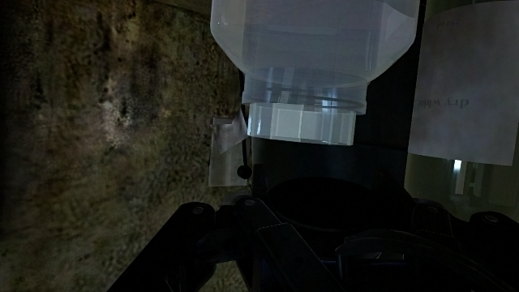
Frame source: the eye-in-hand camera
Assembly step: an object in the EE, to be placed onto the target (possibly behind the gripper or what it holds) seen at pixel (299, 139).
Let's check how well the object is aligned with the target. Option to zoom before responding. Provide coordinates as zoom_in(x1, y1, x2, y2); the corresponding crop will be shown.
zoom_in(190, 12, 470, 292)
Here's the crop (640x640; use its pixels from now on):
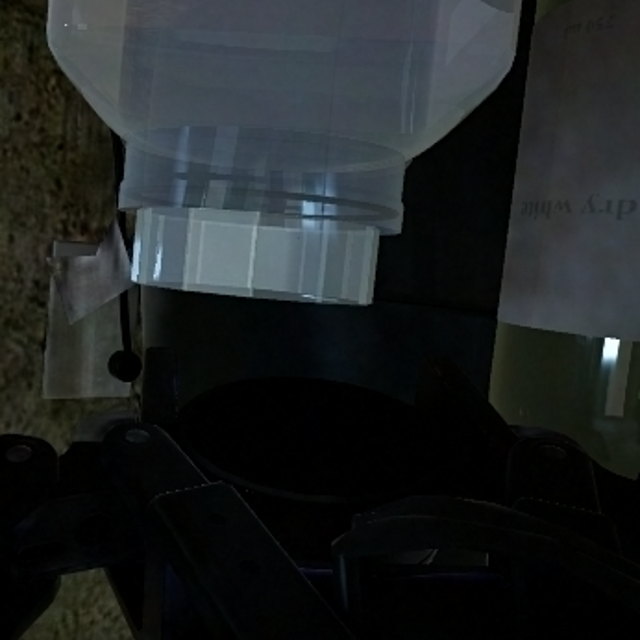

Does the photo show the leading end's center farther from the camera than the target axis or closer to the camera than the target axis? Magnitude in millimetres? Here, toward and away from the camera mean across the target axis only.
Can't tell exactly from this view: probably between 4.0 mm closer and 21.0 mm farther. A closer look or another angle would help.

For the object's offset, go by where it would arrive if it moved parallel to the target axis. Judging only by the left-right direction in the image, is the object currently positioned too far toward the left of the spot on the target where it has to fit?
No

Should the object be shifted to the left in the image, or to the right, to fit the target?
It should be shifted to the left.

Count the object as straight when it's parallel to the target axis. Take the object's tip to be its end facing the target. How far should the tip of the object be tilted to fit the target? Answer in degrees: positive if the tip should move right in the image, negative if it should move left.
+2°

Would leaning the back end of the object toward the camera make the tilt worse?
No

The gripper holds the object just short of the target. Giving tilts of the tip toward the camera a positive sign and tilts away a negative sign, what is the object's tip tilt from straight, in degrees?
+14°

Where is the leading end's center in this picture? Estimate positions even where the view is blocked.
(308, 428)

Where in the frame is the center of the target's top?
(249, 291)

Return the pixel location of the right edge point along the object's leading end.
(450, 441)

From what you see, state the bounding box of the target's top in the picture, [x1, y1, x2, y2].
[132, 280, 372, 305]

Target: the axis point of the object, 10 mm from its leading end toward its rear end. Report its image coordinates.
(304, 472)

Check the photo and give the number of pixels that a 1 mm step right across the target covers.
4.9

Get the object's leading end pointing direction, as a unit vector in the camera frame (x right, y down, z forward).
[0.01, -0.95, -0.30]

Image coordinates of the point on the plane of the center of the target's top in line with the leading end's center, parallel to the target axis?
(321, 298)

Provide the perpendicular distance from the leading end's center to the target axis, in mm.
14.6
